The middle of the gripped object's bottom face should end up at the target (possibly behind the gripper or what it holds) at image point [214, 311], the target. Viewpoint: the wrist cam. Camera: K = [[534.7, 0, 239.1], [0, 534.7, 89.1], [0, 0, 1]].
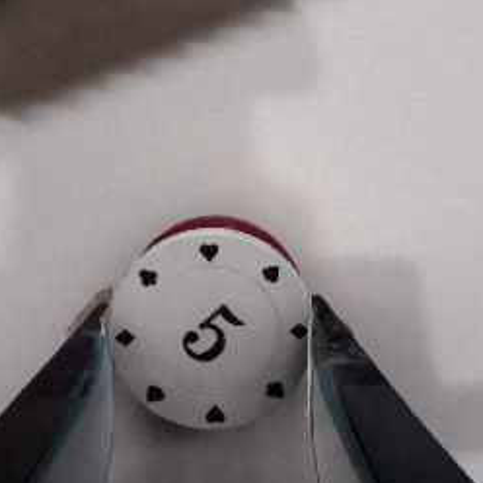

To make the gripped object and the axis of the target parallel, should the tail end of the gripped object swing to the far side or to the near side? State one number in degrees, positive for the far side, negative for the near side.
-9
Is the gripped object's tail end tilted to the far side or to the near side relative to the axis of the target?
Far side
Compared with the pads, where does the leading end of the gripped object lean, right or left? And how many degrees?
Can't tell exactly from this view: probably between 11 deg left and 19 deg right. A closer look or another angle would help.
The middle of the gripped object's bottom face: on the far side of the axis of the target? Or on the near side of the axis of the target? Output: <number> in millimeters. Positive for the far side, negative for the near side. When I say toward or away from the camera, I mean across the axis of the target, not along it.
-0.4
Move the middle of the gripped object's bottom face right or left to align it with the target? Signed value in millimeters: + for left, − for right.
-0.2
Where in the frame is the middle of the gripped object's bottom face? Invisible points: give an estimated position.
(212, 325)
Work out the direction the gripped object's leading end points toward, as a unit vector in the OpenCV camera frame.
[-0.01, -0.09, 1.00]
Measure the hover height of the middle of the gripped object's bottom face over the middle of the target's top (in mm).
8.9 mm
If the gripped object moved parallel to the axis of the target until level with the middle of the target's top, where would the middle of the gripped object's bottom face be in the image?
(213, 309)
